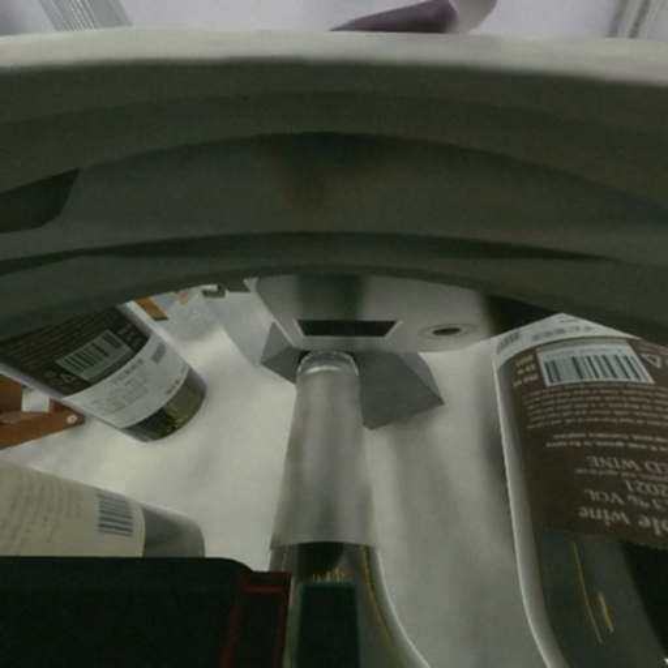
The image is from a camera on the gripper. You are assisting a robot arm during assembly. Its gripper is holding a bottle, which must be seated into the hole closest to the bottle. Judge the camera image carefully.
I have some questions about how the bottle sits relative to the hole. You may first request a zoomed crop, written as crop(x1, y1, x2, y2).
crop(150, 280, 480, 610)
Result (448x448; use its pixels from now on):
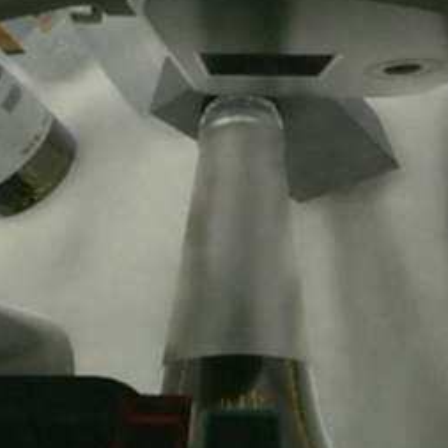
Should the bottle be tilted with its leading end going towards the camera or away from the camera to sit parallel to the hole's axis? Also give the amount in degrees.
towards, 5°
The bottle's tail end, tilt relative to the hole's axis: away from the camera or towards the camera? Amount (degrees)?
towards, 5°
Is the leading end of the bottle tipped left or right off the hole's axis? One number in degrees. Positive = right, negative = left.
1
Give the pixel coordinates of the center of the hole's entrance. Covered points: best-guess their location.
[240, 112]
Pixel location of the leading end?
[241, 117]
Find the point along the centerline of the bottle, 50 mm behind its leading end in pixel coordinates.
[239, 269]
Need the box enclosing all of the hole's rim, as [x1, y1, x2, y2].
[200, 83, 281, 136]
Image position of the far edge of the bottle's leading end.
[241, 141]
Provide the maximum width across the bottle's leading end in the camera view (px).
73 px
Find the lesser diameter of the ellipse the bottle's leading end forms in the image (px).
51 px
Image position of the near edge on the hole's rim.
[240, 83]
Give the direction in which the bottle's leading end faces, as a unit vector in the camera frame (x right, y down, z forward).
[-0.01, -0.61, 0.79]
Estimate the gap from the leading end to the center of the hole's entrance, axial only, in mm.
3 mm
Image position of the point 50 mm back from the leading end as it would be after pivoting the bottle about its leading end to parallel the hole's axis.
[241, 275]
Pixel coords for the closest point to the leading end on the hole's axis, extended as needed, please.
[240, 118]
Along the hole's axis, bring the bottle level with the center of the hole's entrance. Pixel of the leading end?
[241, 111]
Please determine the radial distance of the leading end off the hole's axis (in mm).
0 mm
